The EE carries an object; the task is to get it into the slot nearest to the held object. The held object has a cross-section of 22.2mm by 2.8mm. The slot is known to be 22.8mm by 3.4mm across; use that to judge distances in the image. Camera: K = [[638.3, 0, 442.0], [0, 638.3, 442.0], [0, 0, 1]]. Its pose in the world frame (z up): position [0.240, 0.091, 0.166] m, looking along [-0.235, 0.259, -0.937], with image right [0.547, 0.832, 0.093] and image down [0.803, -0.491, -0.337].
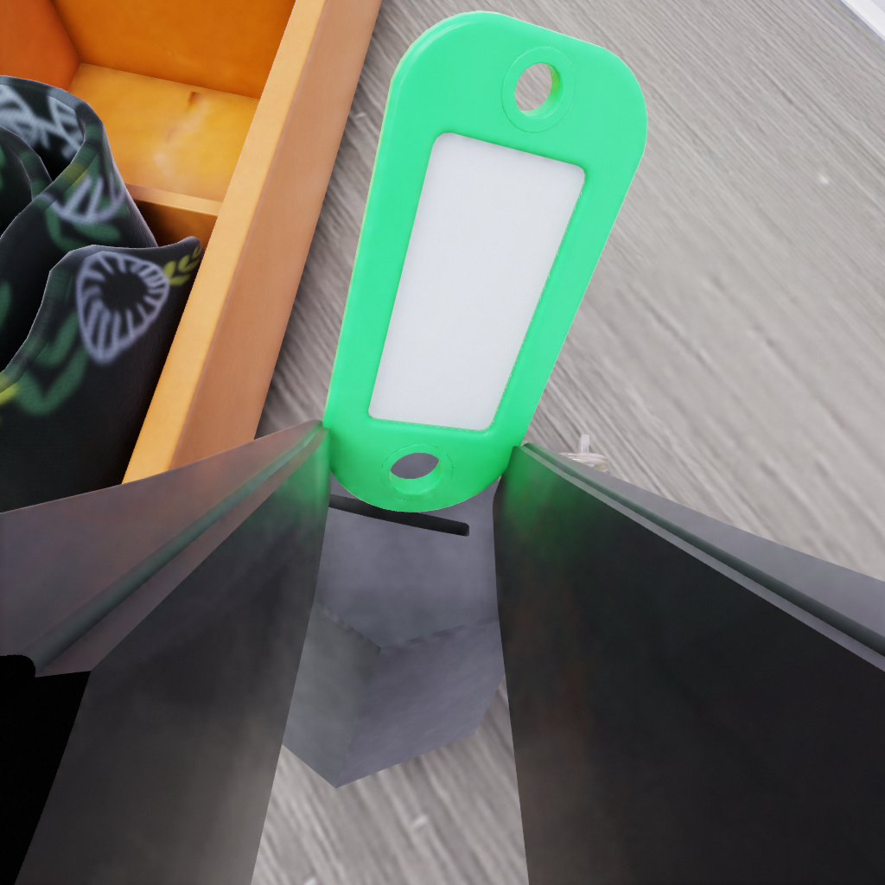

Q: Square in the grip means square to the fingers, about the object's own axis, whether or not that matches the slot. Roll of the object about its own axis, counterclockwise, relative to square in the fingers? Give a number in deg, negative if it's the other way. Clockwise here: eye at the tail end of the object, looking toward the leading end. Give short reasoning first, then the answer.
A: Across its leading end, its midline runs from (355, 502) to (446, 509)
Square in the fingers, that would run from (355, 497) to (447, 514)
So it's rolled about 9° counterclockwise
Answer: 9
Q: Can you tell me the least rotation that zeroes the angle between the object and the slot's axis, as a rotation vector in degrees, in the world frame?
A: [-1, -1, 0]
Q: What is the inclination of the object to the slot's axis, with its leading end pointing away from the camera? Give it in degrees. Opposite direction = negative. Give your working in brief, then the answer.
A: Leading end at (402, 506)
30 mm back along its center line: (475, 271)
If it were straight, that would be at (472, 268)
The difference has a component of 2.5 px towards the camera
At about 3.38 px/mm, that's 2.5 / 3.38 = 0.7 mm
Its tail end leans asin(0.7 / 30) = 1° that way, so its leading end points away from the camera
Answer: 1
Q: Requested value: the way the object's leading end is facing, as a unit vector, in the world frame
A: [0.35, -0.46, -0.82]
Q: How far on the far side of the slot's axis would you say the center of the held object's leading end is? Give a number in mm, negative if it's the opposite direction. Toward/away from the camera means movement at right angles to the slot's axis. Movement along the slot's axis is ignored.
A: -15.5
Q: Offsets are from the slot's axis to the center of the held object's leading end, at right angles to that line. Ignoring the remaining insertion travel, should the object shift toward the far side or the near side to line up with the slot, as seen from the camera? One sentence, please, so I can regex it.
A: It should shift toward the far side.
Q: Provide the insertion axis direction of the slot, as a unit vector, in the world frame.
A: [0.37, -0.46, -0.80]
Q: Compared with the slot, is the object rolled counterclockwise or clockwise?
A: Counterclockwise
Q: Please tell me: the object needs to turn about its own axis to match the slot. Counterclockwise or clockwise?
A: Clockwise
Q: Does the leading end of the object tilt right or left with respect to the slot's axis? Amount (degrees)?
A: 1° left
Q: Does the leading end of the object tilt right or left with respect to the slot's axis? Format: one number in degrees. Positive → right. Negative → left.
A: -1
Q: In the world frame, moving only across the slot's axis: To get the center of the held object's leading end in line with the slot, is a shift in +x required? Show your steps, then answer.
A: Move right ≈ -0.3 mm, along [0.74, 0.67, -0.04]
Move away from the camera ≈ 15.5 mm, along [-0.55, 0.58, -0.59]
x: -0.3 × 0.74 + 15.5 × -0.55 = -8.7 mm
Answer: No
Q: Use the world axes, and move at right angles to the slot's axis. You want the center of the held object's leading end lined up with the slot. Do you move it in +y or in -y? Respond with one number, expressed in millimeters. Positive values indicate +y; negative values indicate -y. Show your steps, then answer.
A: Move right ≈ -0.3 mm, along [0.74, 0.67, -0.04]
Move away from the camera ≈ 15.5 mm, along [-0.55, 0.58, -0.59]
y: -0.3 × 0.67 + 15.5 × 0.58 = 8.8 mm
Answer: 8.8
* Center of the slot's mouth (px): (397, 515)
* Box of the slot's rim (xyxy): [322, 494, 469, 535]
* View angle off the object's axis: 49°
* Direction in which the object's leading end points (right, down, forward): [-0.26, 0.78, 0.56]
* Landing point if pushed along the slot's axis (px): (377, 589)
